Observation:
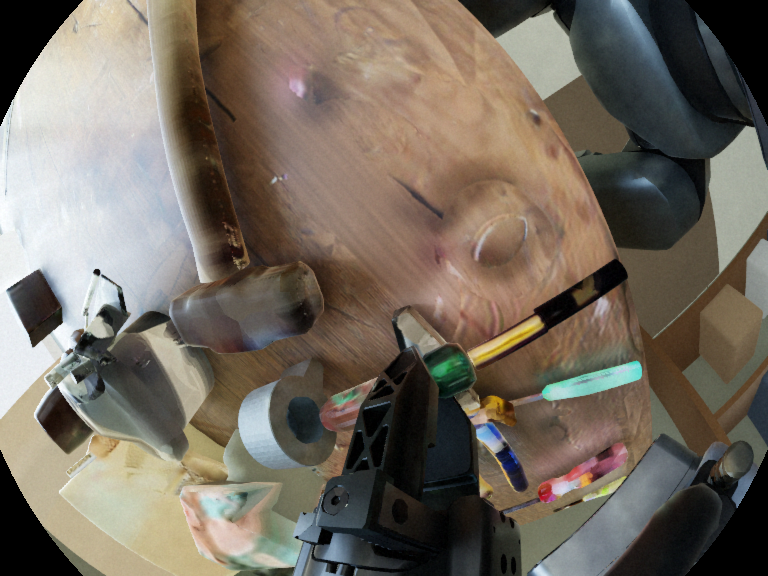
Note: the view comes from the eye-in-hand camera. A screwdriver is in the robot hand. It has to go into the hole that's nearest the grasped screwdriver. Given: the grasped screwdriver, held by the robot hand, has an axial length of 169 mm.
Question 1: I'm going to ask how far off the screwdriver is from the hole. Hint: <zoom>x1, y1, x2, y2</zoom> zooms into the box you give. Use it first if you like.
<zoom>270, 360, 390, 480</zoom>
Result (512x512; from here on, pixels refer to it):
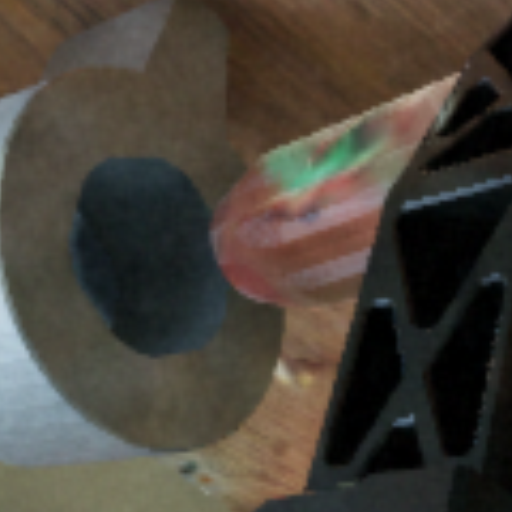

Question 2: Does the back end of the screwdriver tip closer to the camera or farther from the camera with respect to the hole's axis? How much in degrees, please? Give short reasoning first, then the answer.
If it were straight, the screwdriver would be seen about 51° from end-on
It's seen about 53° from end-on
Its back end leans 53 - 51 = 2° farther from the camera, so its leading end points closer to the camera
Answer: 2° farther

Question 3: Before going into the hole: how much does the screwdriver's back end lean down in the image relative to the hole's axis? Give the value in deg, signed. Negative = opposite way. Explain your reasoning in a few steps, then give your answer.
Leading end at [248, 249]
20 mm back along its center line: [369, 205]
If it were straight, that would be at [368, 214]
The difference has a component of 8.4 px up in the image
At about 7.97 px/mm, that's 8.4 / 7.97 = 1.1 mm
Its back end leans asin(1.1 / 20) = 3° that way, so its leading end points down in the image
Answer: -3

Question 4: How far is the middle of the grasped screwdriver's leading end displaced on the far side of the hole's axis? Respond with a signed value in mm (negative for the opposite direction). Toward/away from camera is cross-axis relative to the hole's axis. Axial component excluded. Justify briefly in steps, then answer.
Leading end at [248, 249], hole at [155, 254]
Gap along the axis ≈ 4.2 mm
Pushed straight in, it lands at [224, 255]
Its miss has a component of 66.1 px farther from the camera
Scale that way ≈ 5.09 px/mm
Offset = 66.1 / 5.09 = 13.0 mm
Answer: 13.0

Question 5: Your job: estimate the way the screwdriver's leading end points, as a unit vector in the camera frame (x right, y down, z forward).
[-0.83, 0.48, 0.27]

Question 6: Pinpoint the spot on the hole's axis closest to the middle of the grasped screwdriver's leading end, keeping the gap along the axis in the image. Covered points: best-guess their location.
[178, 248]
